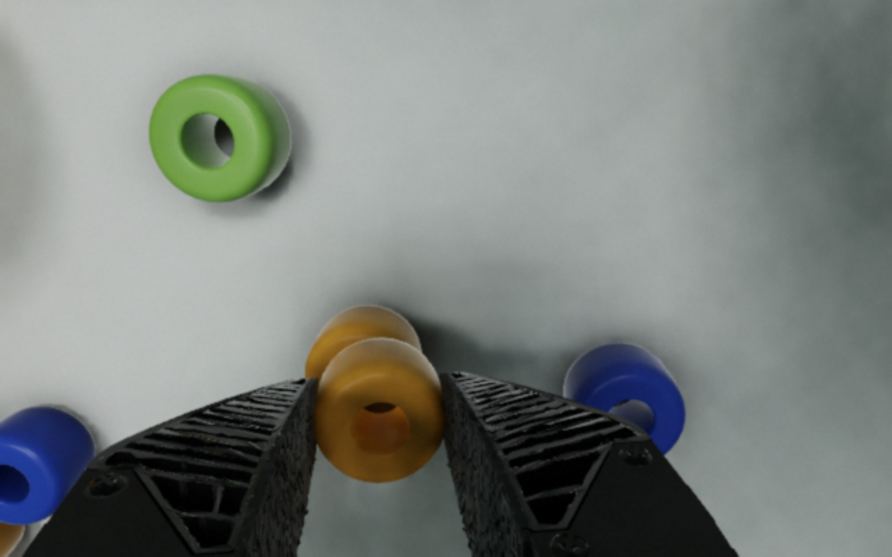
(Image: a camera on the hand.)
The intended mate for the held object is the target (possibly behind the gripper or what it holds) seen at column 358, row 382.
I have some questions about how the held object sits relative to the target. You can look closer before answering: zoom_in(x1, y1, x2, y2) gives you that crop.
zoom_in(210, 230, 500, 520)
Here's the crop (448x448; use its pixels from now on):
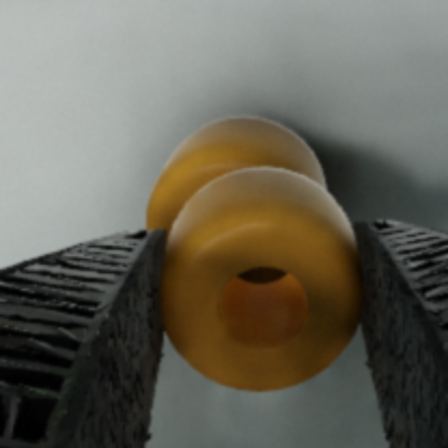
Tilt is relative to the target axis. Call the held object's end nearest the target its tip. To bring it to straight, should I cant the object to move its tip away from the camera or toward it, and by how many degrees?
Tip toward the camera, 5°
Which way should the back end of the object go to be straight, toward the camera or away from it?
Away from the camera, by 5°.
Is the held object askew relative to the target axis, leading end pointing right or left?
Left
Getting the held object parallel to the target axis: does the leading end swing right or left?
Right
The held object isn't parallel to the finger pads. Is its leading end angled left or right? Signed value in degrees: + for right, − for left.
0
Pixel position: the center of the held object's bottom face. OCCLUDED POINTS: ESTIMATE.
(261, 247)
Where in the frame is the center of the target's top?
(229, 235)
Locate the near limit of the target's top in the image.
(254, 161)
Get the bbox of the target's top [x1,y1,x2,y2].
[145, 157, 313, 310]
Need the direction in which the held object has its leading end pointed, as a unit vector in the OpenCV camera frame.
[-0.12, -0.26, 0.96]
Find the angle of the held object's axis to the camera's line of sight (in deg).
25
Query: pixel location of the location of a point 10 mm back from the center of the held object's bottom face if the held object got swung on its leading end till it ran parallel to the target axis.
(251, 279)
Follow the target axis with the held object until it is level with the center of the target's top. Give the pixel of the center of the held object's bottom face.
(264, 237)
